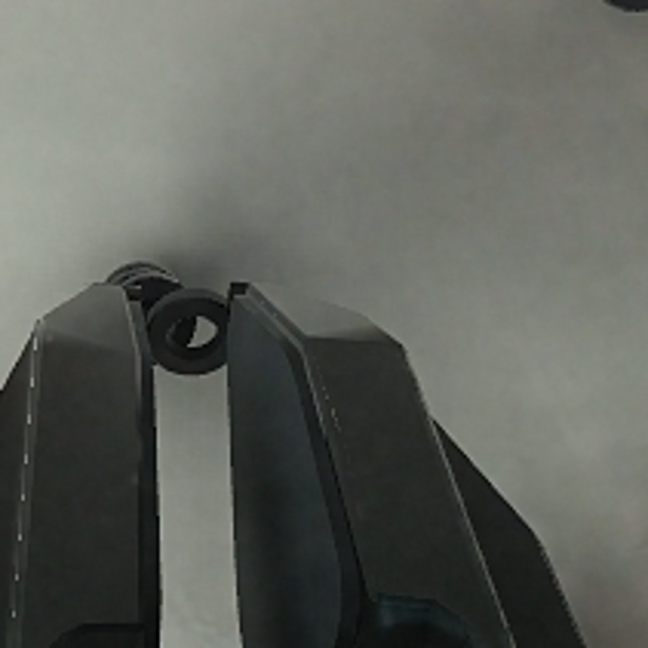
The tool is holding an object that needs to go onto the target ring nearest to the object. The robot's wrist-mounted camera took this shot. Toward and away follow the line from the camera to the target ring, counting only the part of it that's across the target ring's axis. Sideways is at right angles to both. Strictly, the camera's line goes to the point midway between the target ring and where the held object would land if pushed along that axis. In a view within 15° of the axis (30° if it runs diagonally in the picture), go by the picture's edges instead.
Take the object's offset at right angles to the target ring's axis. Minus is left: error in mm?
3.6 mm
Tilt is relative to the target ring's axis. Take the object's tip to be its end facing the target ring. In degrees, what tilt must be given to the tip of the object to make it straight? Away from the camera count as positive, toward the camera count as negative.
+14°
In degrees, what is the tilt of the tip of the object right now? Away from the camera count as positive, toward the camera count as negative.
-14°
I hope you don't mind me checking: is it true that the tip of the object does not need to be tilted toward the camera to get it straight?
Yes
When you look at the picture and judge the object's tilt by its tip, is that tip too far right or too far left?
The tip is too far right.
